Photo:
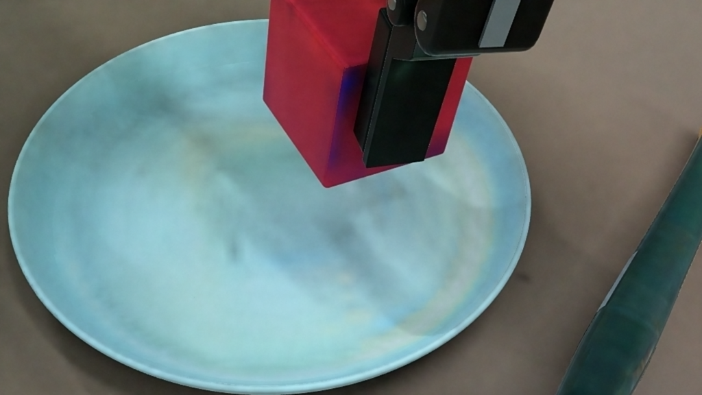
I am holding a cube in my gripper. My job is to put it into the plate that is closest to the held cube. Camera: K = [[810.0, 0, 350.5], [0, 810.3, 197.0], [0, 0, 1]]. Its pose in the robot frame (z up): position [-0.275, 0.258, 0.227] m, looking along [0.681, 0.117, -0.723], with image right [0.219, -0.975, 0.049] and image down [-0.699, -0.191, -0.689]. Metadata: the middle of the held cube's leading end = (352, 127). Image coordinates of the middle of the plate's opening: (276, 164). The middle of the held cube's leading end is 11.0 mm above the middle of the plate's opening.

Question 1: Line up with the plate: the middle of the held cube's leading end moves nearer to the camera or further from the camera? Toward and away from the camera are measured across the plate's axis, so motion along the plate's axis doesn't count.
nearer

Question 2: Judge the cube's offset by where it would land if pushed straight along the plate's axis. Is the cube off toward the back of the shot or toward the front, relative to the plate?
Toward the back

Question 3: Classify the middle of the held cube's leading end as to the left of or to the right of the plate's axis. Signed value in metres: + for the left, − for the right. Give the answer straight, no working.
-0.0269

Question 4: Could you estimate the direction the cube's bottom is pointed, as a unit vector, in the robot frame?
[-0.03, 0.09, -1.00]

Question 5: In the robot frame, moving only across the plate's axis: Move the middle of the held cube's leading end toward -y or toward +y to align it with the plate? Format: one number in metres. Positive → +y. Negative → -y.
0.0241

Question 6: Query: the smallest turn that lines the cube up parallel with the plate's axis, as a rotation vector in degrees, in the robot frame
[-5, -2, 0]

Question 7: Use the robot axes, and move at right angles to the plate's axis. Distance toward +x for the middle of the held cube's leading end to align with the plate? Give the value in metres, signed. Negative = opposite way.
-0.0148

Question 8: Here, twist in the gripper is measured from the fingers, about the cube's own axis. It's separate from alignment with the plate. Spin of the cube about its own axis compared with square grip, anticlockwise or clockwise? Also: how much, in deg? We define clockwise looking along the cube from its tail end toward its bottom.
13.0 deg anticlockwise

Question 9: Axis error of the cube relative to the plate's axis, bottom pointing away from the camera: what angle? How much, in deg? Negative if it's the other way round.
-0.4

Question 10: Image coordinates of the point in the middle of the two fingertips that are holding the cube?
(354, 90)

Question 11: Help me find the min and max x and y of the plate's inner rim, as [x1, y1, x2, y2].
[15, 21, 525, 382]

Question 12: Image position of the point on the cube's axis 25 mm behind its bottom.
(362, 71)

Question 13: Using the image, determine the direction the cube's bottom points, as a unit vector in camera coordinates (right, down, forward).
[-0.14, 0.69, 0.71]

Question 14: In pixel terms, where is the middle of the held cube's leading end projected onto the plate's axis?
(275, 142)

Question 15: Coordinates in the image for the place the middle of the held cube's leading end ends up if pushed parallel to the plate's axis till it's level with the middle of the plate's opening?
(350, 150)

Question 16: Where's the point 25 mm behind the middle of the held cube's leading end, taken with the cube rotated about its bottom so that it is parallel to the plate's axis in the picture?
(355, 71)

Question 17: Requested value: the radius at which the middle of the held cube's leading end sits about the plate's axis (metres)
0.0283
